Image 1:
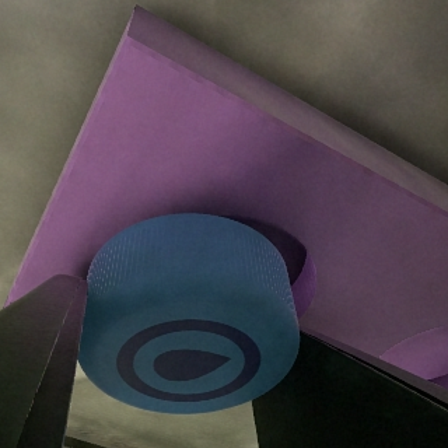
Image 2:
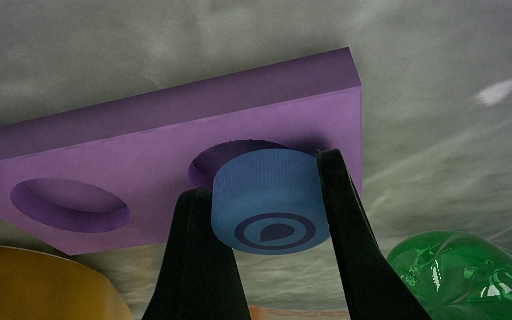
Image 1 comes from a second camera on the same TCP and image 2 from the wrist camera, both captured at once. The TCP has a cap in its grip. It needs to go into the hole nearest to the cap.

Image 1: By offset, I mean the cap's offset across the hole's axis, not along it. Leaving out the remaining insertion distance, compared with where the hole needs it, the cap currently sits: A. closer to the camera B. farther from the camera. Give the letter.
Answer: A
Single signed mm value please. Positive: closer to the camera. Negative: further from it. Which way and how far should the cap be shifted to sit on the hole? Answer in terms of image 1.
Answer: -4
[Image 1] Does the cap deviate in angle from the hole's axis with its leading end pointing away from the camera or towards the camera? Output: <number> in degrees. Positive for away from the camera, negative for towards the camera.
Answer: -1
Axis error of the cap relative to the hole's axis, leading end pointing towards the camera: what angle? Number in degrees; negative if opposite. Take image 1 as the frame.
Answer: +1
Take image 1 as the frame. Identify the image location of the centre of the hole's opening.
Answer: (219, 292)
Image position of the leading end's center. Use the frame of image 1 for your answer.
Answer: (189, 290)
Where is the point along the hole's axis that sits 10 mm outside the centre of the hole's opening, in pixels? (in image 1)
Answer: (222, 338)
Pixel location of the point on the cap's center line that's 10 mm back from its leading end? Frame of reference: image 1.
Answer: (189, 340)
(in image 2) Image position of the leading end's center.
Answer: (272, 187)
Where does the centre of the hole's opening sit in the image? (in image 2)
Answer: (248, 179)
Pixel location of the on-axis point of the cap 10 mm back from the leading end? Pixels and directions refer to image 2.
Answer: (274, 218)
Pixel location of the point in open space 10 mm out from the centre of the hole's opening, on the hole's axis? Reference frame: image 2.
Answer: (249, 210)
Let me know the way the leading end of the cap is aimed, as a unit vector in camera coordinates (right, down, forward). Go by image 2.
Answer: [-0.01, -0.78, 0.63]
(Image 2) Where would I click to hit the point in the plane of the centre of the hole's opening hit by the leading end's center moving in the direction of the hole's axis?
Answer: (271, 178)
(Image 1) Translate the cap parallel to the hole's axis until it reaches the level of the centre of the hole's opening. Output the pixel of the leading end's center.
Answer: (189, 277)
